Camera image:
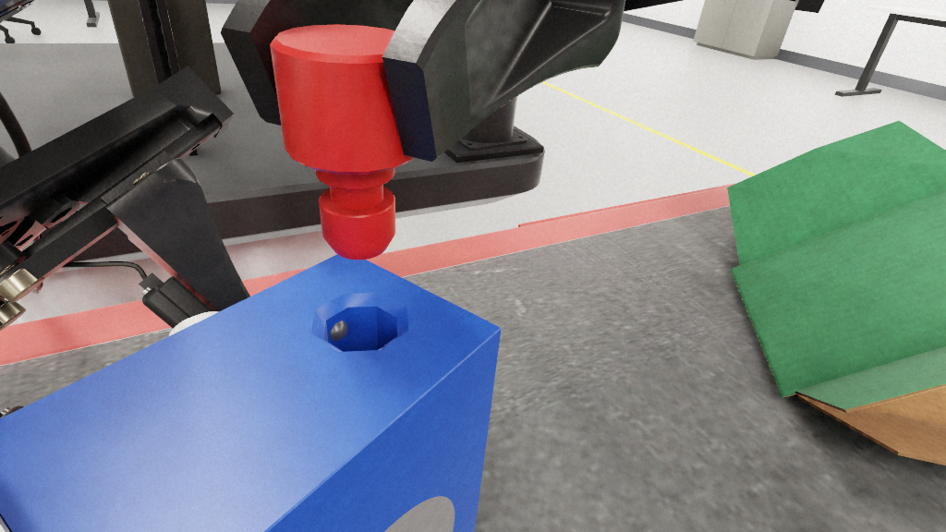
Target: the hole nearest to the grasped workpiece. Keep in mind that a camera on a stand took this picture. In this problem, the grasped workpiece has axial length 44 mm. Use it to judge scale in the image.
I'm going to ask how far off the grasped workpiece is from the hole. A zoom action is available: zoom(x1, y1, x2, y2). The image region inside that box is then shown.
zoom(160, 40, 580, 460)
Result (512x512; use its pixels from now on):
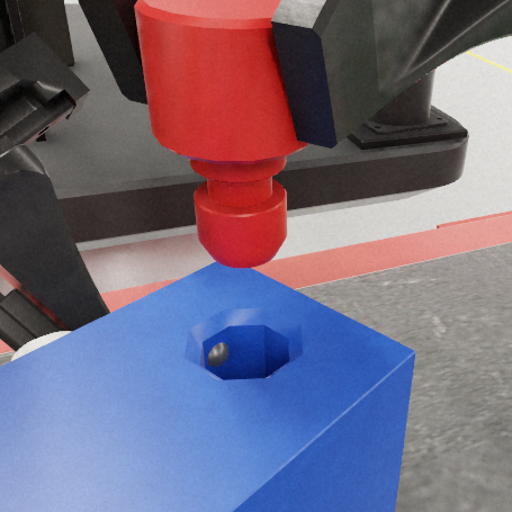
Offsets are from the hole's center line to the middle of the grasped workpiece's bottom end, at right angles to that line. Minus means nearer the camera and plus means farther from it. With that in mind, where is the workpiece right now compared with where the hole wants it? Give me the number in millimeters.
+4.8 mm
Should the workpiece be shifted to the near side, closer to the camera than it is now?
Yes
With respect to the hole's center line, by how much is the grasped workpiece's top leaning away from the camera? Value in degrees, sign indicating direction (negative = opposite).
-2
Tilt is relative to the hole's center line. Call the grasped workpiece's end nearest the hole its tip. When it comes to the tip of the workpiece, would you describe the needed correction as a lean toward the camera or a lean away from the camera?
Toward
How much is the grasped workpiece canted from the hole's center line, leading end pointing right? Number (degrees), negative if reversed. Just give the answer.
+1
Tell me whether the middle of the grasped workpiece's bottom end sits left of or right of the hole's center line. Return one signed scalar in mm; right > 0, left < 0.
+0.6
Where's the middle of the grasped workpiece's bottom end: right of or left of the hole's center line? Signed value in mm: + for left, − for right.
-0.6
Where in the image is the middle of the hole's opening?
(244, 341)
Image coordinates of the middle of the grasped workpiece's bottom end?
(244, 250)
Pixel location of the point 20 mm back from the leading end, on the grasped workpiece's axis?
(238, 150)
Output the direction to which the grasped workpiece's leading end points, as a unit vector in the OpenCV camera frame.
[-0.07, 0.82, 0.57]
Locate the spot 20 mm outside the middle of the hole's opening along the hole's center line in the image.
(241, 253)
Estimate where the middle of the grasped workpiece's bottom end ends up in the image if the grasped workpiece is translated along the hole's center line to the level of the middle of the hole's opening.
(247, 326)
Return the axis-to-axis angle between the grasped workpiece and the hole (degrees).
2
